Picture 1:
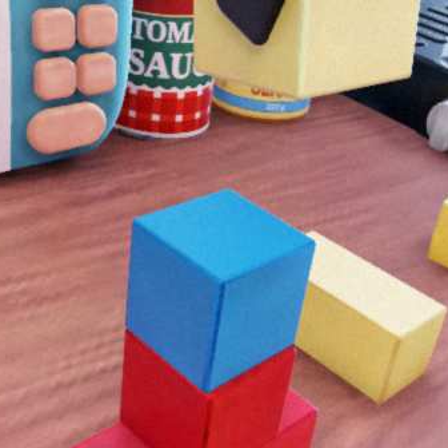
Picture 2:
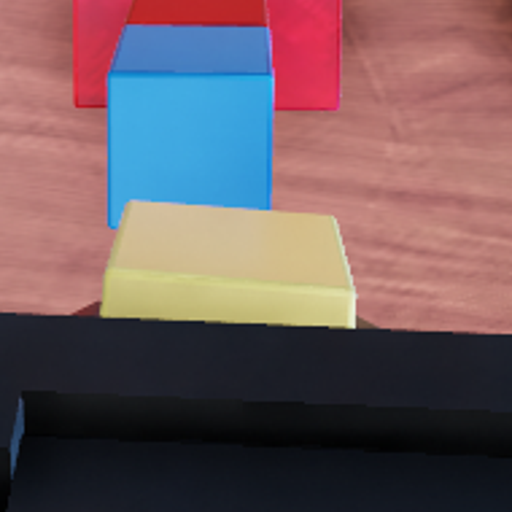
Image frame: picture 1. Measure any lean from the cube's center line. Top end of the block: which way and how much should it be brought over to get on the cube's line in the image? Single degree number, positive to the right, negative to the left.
6.7°
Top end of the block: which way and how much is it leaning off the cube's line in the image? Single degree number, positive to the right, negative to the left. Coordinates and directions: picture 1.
-6.7°
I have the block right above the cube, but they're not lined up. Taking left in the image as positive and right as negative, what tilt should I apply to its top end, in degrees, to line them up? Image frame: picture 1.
-6.7°
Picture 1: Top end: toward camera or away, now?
away
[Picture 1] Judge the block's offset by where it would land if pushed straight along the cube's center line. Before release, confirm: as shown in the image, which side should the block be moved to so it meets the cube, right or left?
Left
